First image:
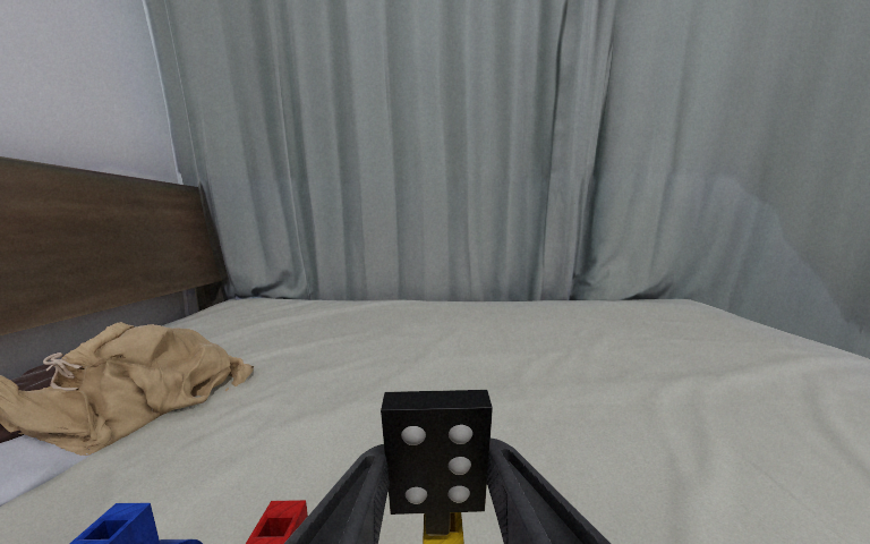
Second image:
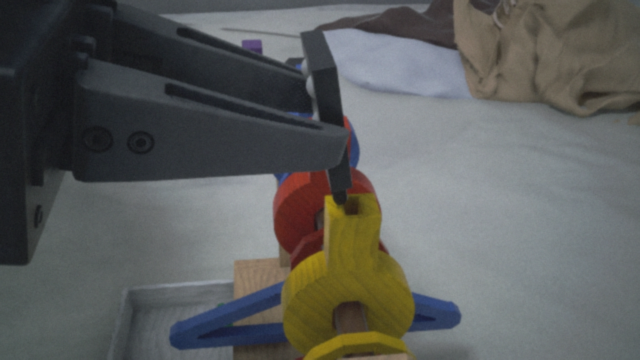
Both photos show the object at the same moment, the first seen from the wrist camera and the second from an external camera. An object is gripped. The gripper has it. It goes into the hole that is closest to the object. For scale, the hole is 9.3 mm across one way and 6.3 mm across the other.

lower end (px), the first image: [437, 530]
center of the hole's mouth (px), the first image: [442, 520]
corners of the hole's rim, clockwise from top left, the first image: [429, 510], [455, 509], [457, 530], [428, 531]
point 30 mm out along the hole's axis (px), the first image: [441, 447]
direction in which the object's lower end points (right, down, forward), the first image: [0.01, 0.95, 0.32]
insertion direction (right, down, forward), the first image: [0.02, 0.99, 0.17]
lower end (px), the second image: [339, 200]
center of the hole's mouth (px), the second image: [352, 205]
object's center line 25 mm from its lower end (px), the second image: [330, 139]
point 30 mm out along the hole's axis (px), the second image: [356, 130]
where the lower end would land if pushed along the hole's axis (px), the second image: [339, 202]
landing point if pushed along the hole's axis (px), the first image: [437, 533]

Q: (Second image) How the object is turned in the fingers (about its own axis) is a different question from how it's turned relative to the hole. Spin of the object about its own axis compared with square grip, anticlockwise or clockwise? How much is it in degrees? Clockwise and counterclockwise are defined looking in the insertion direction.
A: 0 deg

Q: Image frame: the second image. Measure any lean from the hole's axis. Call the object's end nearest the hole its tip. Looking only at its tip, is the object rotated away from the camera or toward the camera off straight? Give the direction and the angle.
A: Away from the camera, 2°

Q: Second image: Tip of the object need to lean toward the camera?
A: Yes

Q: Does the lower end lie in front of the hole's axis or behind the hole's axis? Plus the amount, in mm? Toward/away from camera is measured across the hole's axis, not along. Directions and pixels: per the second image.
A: 1.1 mm behind

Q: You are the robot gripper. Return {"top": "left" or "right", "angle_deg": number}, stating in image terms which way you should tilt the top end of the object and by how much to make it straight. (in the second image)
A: {"top": "right", "angle_deg": 9}

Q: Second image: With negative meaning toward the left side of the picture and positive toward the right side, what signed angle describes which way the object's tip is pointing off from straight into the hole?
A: +9°

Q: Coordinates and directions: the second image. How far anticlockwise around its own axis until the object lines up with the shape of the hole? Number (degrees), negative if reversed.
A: -1
